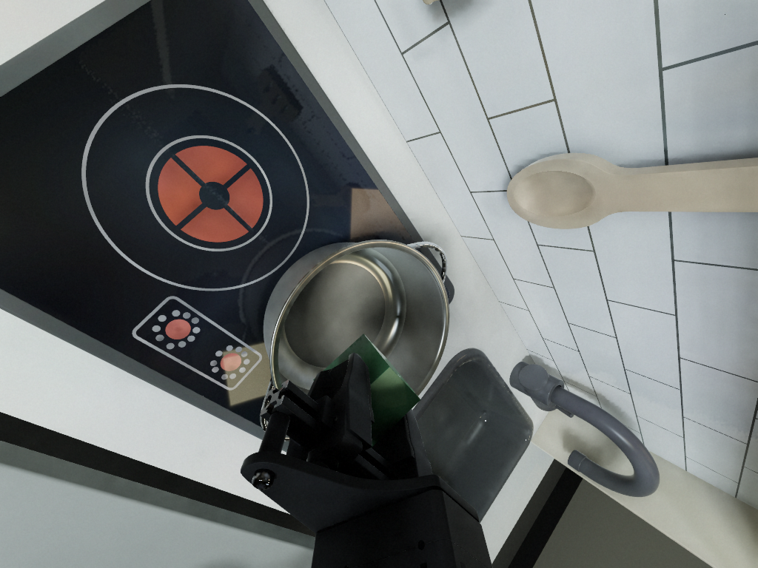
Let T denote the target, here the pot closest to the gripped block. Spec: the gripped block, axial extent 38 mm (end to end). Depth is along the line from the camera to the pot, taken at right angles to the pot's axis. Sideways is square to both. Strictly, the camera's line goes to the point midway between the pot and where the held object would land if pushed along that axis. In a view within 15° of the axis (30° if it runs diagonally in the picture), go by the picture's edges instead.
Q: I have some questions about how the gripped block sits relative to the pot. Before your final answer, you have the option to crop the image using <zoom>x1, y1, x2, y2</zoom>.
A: <zoom>170, 120, 590, 540</zoom>
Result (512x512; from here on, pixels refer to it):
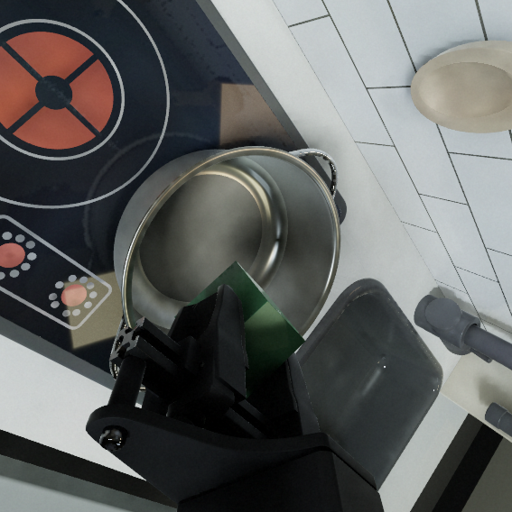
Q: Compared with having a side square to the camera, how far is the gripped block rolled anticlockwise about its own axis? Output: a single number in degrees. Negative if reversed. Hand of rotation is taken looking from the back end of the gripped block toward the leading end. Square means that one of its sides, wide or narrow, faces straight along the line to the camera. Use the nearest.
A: 14
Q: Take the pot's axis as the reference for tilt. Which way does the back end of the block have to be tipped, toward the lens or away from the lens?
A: Away from the lens
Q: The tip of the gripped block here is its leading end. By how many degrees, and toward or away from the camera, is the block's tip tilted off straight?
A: 8 degrees, away from the camera.
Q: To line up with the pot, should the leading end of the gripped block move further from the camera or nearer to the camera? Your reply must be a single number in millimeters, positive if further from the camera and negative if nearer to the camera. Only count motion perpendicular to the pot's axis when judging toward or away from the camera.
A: 4.8
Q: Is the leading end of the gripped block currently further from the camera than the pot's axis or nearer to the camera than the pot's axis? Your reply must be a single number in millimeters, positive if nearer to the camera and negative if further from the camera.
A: 4.8
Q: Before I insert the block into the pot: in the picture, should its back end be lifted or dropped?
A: Lifted
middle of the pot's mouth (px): (250, 271)
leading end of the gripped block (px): (223, 305)
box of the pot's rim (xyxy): [129, 153, 336, 379]
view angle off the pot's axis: 39°
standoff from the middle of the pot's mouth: 6.2 mm
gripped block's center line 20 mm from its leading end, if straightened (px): (245, 327)
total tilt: 12°
